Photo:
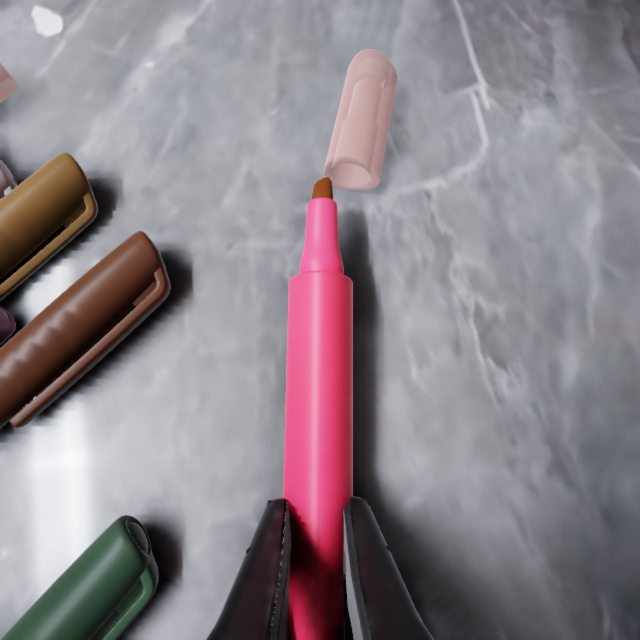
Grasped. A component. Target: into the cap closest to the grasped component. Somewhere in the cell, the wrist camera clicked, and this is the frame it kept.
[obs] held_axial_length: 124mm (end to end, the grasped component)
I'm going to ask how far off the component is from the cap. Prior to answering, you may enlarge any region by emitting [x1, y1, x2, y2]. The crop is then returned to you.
[200, 0, 480, 280]
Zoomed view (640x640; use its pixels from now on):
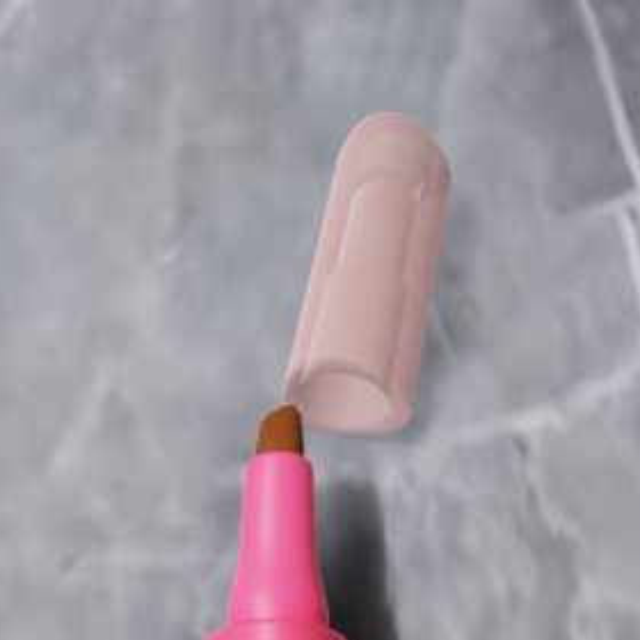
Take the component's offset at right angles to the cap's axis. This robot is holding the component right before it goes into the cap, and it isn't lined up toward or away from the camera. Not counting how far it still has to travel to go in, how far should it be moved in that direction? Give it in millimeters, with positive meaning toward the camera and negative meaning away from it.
-9 mm
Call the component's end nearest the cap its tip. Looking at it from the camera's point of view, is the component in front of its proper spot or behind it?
front
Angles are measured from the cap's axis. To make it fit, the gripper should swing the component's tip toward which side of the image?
Right
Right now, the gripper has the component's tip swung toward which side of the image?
Left
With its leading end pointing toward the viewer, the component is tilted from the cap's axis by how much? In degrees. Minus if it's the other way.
4.0
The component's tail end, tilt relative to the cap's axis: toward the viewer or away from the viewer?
away
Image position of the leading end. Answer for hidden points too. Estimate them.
[284, 403]
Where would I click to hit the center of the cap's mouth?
[343, 401]
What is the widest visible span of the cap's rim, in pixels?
89
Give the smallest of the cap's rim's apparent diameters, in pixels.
51
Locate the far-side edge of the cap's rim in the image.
[336, 426]
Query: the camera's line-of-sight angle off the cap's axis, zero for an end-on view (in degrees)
57.0
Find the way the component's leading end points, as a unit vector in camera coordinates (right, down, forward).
[0.01, -0.98, 0.18]
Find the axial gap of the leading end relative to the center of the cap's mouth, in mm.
8
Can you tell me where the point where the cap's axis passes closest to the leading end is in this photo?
[331, 458]
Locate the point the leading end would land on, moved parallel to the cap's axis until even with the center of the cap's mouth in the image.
[297, 343]
